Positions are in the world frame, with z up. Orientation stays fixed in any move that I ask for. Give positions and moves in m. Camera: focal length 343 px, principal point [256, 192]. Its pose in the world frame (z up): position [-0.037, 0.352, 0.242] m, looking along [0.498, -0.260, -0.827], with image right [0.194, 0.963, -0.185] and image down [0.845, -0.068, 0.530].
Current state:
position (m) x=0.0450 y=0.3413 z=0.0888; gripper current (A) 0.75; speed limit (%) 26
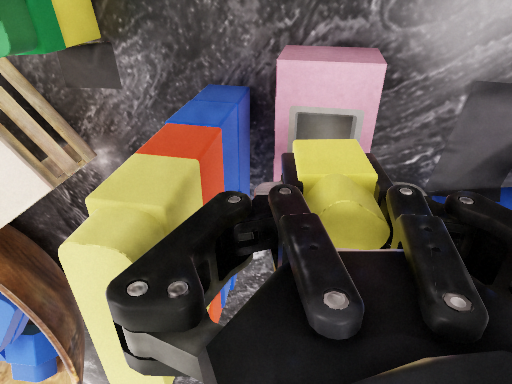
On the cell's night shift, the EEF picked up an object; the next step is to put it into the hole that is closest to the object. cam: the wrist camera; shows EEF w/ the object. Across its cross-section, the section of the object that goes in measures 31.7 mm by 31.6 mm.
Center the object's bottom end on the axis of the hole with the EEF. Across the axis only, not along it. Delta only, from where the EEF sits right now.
x=0.0018 y=-0.0010 z=0.0000
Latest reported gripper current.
0.75 A
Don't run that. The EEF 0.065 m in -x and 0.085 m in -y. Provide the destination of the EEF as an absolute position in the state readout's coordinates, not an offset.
x=-0.0200 y=0.2563 z=0.0888
